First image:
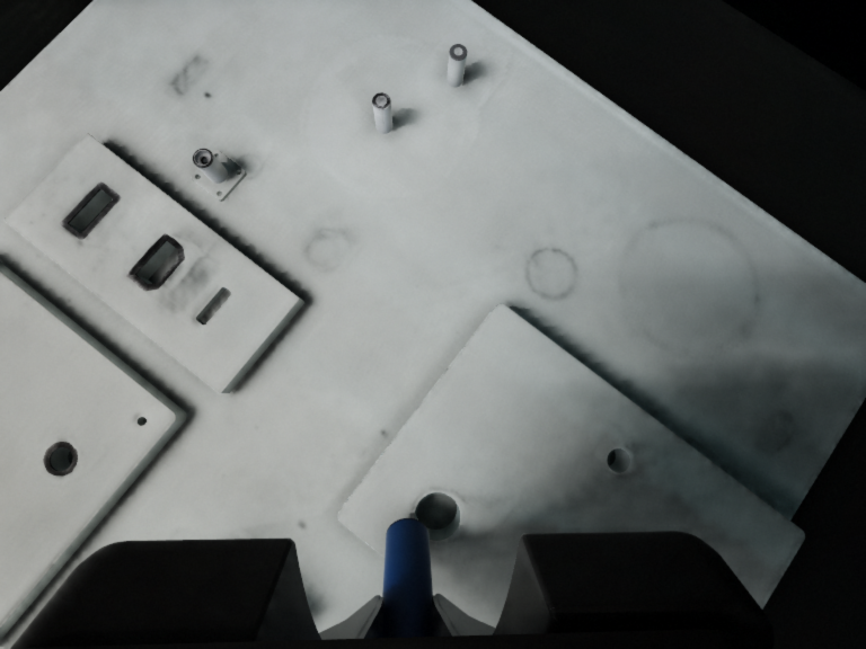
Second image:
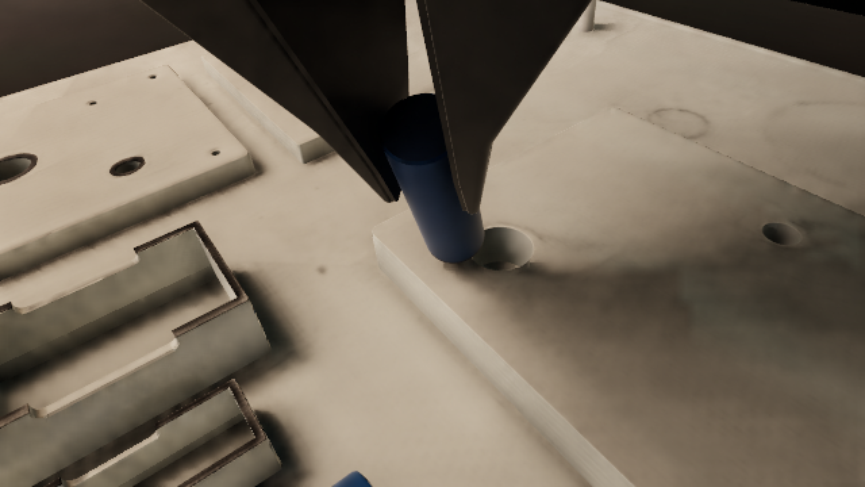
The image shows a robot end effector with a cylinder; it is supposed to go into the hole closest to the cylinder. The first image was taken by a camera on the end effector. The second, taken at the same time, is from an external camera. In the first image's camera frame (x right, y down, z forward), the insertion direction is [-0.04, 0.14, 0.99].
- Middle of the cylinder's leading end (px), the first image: [407, 534]
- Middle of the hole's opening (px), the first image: [437, 516]
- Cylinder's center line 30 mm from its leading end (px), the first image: [407, 605]
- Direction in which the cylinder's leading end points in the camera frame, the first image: [-0.06, -0.29, 0.96]
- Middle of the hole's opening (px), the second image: [500, 247]
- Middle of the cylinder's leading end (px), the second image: [454, 236]
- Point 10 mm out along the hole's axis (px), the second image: [501, 219]
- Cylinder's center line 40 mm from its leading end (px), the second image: [428, 153]
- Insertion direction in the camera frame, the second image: [0.08, 0.74, 0.67]
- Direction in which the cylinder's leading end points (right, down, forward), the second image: [0.16, 0.39, 0.91]
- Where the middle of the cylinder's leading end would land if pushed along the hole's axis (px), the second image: [455, 253]
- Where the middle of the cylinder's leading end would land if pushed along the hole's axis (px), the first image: [407, 529]
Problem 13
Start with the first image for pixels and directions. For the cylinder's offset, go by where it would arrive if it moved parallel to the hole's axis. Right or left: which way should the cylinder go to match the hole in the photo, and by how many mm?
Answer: Right, 11.3 mm
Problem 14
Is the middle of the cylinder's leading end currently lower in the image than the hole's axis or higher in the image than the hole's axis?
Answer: Lower
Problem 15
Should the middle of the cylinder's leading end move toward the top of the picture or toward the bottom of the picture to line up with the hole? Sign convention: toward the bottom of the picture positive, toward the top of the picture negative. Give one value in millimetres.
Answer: -4.8
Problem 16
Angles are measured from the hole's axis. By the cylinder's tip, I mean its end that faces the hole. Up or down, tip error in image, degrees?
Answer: Up 24.7°
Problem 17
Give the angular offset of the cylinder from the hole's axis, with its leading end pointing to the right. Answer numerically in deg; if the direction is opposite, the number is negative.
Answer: -1.3
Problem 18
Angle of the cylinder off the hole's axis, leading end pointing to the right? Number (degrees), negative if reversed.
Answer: -1.3
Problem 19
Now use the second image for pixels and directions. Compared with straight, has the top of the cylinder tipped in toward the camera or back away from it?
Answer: It has tipped 24.4 degrees in toward the camera.
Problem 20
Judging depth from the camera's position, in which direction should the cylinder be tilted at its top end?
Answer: Away from the camera's position
